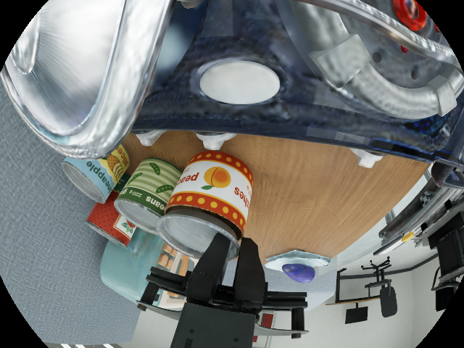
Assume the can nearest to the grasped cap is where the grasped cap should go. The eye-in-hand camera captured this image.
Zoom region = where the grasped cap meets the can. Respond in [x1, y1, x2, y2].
[120, 120, 280, 280]
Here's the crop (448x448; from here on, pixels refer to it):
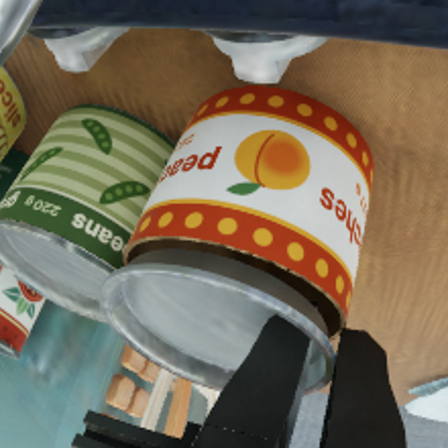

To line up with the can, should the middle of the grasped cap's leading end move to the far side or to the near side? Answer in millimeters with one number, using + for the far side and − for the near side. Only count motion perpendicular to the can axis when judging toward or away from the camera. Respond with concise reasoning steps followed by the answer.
Leading end at (221, 319), can at (231, 300)
Gap along the axis ≈ 5.9 mm
Pushed straight in, it lands at (228, 300)
Its miss has a component of 1.1 px to the far side
Scale that way ≈ 1.24 px/mm
Offset = 1.1 / 1.24 = 0.9 mm
Answer: -0.9

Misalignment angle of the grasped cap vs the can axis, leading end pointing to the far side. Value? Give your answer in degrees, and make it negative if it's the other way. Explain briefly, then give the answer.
If it were straight, the grasped cap would be seen about 71° from end-on
It's seen about 62° from end-on
Its rear end leans 71 - 62 = 9° to the near side, so its leading end points to the far side
Answer: 9
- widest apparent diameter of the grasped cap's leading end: 217 px
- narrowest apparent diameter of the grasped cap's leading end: 102 px
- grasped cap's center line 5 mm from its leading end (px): (216, 334)
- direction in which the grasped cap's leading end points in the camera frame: [0.18, -0.62, 0.76]
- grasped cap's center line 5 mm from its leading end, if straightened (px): (216, 335)
